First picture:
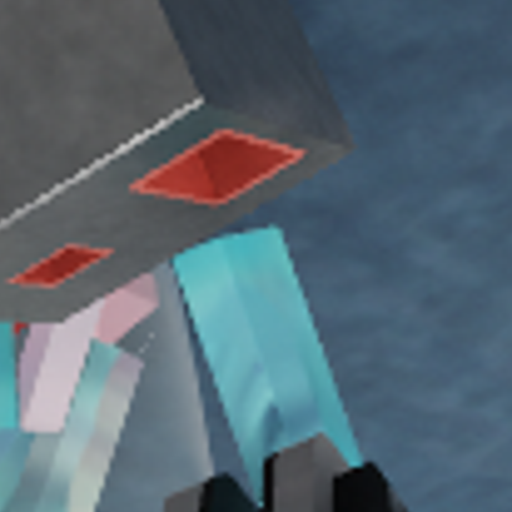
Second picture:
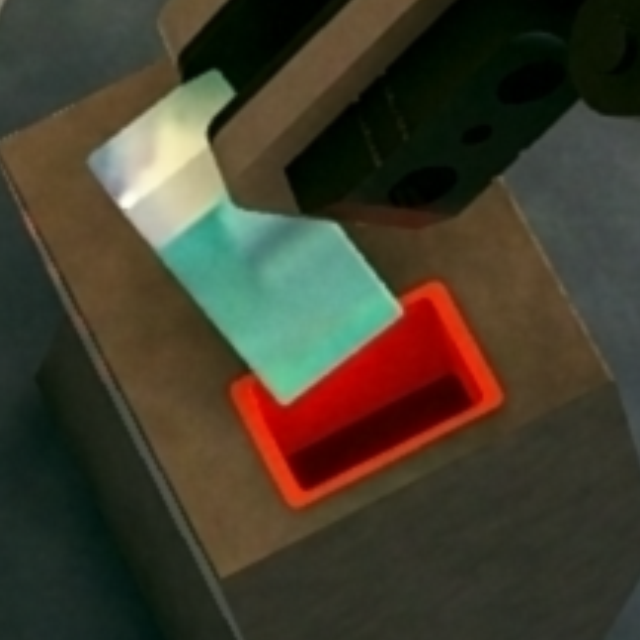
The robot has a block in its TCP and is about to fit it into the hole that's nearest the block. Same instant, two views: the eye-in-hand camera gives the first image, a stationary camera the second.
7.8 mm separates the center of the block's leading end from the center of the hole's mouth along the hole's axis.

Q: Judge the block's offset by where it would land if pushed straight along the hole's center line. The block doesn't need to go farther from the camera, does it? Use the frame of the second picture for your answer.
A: No, it doesn't.
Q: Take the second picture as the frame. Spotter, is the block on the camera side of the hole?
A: No
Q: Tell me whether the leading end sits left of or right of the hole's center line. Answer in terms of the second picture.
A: left
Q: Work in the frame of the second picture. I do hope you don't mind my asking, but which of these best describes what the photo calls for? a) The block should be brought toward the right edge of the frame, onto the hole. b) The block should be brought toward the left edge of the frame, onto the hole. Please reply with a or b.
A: a
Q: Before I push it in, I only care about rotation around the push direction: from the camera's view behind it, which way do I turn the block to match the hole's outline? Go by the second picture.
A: Clockwise
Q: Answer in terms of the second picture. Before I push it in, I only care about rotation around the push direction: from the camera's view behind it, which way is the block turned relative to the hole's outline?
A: Counterclockwise
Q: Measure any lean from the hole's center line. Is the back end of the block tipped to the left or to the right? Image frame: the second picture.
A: left
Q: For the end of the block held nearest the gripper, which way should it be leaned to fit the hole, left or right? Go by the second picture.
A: right
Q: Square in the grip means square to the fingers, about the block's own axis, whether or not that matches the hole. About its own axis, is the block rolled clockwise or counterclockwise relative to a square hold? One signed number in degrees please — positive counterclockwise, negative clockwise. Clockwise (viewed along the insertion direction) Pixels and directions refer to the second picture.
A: 14
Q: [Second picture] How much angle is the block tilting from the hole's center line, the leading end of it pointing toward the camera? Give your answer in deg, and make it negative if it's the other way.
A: 7
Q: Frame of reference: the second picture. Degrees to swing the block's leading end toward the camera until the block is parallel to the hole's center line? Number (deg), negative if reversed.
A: -7
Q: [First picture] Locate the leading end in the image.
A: [225, 240]
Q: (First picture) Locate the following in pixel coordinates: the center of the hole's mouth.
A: [221, 169]
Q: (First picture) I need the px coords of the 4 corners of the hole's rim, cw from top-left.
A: [139, 186], [223, 134], [297, 154], [219, 201]
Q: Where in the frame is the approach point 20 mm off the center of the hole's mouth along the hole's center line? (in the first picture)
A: [284, 315]
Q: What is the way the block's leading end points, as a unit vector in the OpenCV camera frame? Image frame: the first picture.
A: [-0.34, -0.94, 0.05]
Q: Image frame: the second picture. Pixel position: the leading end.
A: [325, 335]
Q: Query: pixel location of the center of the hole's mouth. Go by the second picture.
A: [365, 393]
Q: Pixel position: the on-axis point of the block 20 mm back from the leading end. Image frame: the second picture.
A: [251, 242]
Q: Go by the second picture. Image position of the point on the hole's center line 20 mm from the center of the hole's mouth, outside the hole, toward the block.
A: [334, 310]
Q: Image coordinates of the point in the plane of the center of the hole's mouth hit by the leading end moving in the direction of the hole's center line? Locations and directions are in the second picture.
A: [337, 367]
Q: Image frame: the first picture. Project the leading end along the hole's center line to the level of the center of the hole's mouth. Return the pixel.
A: [201, 185]
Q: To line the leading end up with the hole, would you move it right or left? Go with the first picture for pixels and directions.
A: right
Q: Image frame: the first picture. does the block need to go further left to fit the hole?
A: no
